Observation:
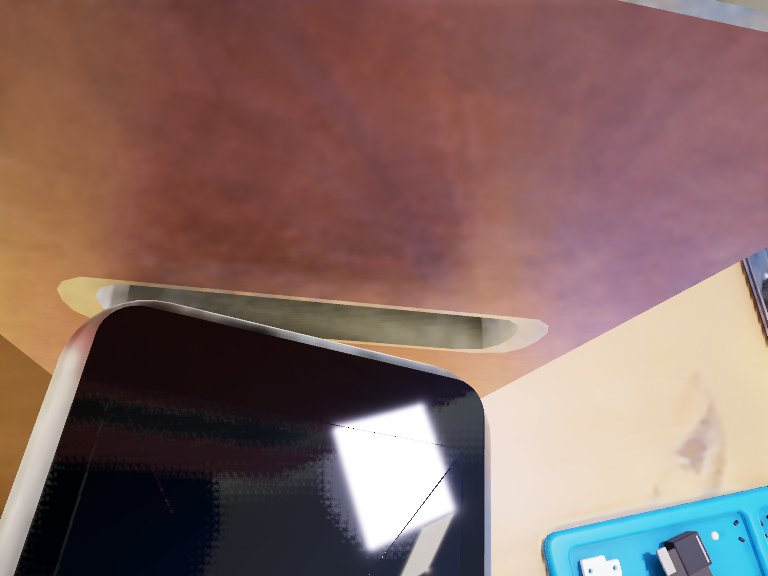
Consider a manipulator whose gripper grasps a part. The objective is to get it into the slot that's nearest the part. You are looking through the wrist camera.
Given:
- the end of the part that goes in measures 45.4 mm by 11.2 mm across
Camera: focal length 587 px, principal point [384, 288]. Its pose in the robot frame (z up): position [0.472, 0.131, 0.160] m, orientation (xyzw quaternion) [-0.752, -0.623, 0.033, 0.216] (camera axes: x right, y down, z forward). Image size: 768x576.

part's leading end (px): [304, 340]
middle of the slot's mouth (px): [318, 321]
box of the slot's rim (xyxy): [98, 285, 518, 349]
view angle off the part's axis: 68°
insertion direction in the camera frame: [0.02, -0.93, 0.38]
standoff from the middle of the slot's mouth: 3 mm
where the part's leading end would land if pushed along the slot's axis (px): [305, 319]
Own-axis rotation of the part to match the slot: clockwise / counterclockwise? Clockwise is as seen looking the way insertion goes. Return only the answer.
counterclockwise
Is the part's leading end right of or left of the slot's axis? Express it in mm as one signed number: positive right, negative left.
-2
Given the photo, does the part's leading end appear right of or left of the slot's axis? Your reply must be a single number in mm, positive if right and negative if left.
-2
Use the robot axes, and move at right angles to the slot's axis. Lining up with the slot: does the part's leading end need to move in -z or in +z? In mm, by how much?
0 mm
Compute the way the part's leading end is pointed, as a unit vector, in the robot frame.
[-0.94, 0.32, -0.08]
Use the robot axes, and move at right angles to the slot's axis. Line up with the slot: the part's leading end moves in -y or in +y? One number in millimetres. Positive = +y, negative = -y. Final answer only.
2
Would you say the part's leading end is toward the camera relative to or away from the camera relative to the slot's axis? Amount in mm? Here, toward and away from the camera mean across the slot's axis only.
toward, 1 mm
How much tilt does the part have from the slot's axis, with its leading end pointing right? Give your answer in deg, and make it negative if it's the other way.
4
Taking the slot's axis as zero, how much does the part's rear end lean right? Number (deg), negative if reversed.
-4
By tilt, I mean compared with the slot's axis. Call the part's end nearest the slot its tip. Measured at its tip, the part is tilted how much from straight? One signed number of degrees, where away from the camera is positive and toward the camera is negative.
+5°
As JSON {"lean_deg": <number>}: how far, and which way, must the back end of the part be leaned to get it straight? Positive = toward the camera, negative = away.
{"lean_deg": -5}
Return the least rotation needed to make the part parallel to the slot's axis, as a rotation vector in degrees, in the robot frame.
[1, 5, 5]
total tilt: 7°
